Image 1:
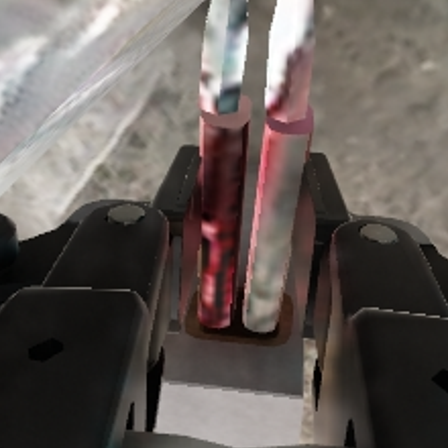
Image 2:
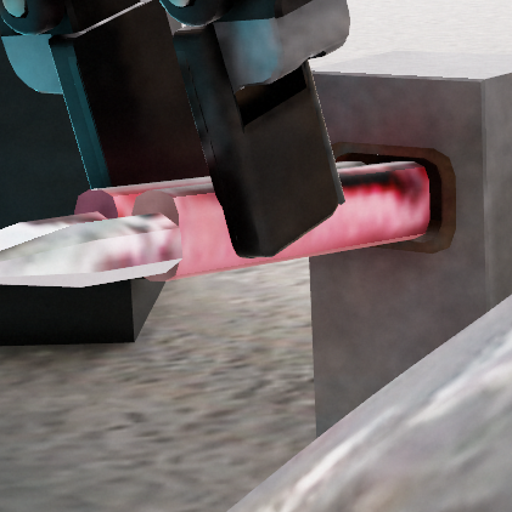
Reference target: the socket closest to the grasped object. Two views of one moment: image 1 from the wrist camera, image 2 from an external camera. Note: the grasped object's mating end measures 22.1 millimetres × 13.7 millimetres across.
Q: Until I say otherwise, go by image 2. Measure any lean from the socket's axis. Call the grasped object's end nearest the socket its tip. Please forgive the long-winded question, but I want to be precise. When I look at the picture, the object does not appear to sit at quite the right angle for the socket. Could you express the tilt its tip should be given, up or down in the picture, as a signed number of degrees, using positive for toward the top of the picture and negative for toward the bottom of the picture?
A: +6°
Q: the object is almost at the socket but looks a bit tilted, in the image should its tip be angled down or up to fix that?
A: its tip should be angled up.
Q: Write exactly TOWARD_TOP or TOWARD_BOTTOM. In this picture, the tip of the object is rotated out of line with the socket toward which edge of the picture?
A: TOWARD_BOTTOM
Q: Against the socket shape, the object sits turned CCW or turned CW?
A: CCW
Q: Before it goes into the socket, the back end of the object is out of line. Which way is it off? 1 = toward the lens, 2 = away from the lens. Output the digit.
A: 2
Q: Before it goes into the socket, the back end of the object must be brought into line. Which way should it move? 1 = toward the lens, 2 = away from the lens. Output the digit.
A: 1
